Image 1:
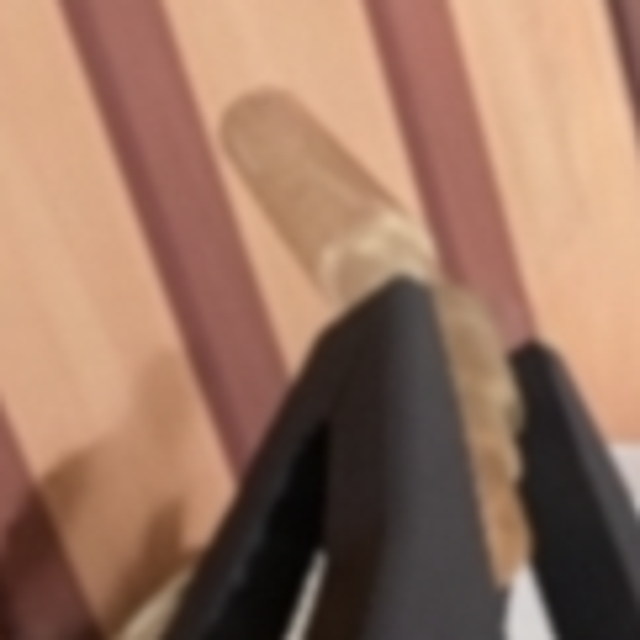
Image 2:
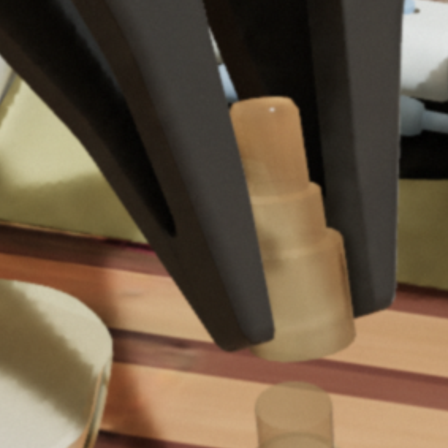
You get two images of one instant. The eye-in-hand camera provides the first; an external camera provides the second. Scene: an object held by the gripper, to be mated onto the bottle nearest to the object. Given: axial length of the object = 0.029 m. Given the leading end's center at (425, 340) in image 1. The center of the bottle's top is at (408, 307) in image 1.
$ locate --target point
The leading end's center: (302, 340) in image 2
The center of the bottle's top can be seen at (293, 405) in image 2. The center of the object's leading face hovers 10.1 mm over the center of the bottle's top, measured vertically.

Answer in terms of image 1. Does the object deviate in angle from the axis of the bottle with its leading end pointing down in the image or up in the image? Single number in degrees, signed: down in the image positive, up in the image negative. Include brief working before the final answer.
Leading end at (425, 340)
10 mm back along its center line: (443, 406)
If it were straight, that would be at (460, 384)
The difference has a component of 21.3 px down in the image
At about 9.7 px/mm, that's 21.3 / 9.7 = 2.2 mm
Its tail end leans asin(2.2 / 10) = 13° that way, so its leading end points up in the image
Final answer: -13
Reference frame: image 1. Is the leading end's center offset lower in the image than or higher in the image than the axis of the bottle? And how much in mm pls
1.0 mm higher
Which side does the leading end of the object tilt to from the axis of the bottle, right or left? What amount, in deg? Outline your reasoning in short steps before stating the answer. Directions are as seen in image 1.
Leading end at (425, 340)
10 mm back along its center line: (443, 406)
If it were straight, that would be at (460, 384)
The difference has a component of 16.1 px left
At about 10.2 px/mm, that's 16.1 / 10.2 = 1.6 mm
Its tail end leans asin(1.6 / 10) = 9° that way, so its leading end points right
Final answer: 9° right
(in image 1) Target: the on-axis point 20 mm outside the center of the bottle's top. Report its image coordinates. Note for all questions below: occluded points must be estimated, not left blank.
(475, 390)
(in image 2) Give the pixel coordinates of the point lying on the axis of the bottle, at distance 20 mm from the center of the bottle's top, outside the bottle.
(285, 277)
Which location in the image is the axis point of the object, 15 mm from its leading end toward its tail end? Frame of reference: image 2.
(283, 225)
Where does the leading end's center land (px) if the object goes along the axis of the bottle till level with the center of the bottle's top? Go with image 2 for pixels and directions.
(305, 401)
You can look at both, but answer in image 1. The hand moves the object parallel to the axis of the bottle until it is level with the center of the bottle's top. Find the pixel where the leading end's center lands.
(394, 301)
